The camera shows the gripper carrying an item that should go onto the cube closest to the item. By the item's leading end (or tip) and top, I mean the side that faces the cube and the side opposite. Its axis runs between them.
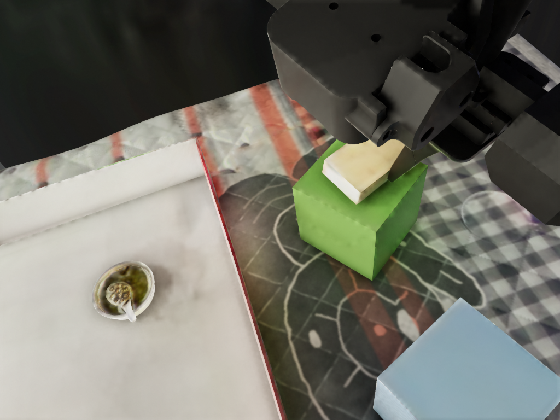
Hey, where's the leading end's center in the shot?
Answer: (374, 161)
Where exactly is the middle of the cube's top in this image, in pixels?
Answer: (359, 176)
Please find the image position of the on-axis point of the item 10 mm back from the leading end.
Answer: (377, 152)
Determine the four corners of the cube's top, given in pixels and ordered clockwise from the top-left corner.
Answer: (346, 128), (428, 165), (376, 233), (291, 186)
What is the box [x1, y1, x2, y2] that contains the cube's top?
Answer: [291, 128, 428, 233]
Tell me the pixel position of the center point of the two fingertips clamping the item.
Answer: (377, 161)
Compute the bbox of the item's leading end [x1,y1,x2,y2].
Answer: [321, 122, 425, 205]
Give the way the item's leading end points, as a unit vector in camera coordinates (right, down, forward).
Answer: [-0.03, 0.49, 0.87]
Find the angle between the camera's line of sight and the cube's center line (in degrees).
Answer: 40°
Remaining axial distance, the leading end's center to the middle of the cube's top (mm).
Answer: 5.9 mm
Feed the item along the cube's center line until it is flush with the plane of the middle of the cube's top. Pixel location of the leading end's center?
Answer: (373, 168)
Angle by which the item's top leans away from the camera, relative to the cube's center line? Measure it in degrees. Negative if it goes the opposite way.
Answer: -6
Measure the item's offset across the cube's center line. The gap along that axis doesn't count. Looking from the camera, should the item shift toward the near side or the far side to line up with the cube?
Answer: Near side
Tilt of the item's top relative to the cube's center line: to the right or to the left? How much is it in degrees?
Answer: right, 10°
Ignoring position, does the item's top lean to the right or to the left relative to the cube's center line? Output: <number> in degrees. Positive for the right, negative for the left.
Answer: 10
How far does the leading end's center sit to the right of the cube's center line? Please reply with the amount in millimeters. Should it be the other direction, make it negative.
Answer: 8.4
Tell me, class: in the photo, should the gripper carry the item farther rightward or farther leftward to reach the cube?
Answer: It should carry it farther leftward.
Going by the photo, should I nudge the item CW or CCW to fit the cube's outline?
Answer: Nudge it 11° CCW.
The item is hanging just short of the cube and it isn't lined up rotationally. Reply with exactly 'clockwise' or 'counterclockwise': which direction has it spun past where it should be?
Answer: clockwise
